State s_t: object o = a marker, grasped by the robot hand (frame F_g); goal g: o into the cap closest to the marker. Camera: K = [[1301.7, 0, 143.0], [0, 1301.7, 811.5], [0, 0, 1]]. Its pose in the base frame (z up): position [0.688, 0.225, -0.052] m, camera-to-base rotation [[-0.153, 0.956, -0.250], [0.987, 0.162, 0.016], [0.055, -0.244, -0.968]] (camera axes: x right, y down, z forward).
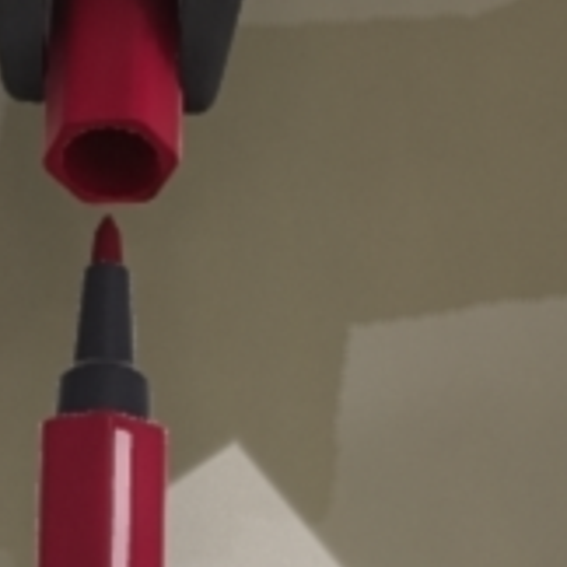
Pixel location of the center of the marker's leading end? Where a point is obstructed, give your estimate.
(108, 214)
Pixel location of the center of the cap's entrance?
(110, 164)
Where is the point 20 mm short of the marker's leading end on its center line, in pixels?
(102, 463)
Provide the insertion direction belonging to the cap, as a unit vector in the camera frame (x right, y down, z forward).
[0.03, -0.97, 0.22]
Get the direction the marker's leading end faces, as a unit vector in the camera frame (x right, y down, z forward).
[0.02, -1.00, 0.03]
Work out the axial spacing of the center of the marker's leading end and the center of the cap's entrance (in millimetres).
7.7 mm
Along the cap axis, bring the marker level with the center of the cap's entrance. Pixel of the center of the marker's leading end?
(111, 130)
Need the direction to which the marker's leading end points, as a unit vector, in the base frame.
[-0.97, -0.14, 0.22]
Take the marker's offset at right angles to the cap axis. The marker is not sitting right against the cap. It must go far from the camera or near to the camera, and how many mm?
Far from the camera, by 3.9 mm.
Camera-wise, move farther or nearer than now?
Farther
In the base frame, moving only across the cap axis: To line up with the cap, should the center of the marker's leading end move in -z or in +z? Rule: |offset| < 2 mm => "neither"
-z
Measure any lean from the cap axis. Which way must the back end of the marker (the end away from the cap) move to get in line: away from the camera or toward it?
Toward it
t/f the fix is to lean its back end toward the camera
true
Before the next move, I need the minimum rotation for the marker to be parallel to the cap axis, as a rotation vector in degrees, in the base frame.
[1, -11, -1]
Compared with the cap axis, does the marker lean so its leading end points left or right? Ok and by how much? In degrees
Left, 1 degree
